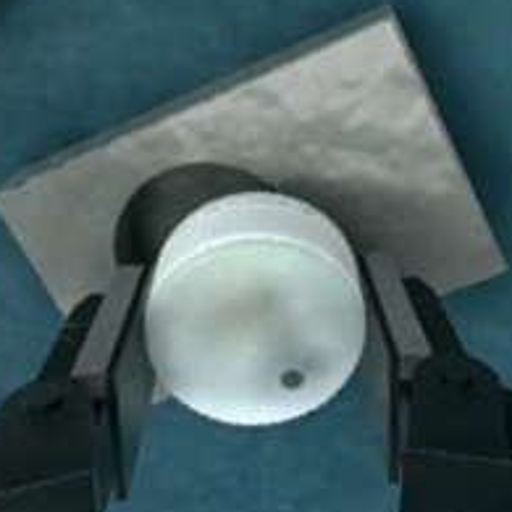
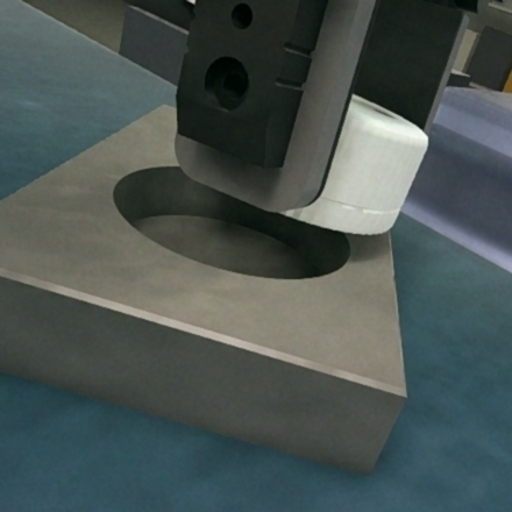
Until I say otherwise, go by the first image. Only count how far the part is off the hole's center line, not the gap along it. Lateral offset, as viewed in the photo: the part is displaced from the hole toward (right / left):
Right
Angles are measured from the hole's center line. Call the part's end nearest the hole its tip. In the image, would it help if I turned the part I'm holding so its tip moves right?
Yes
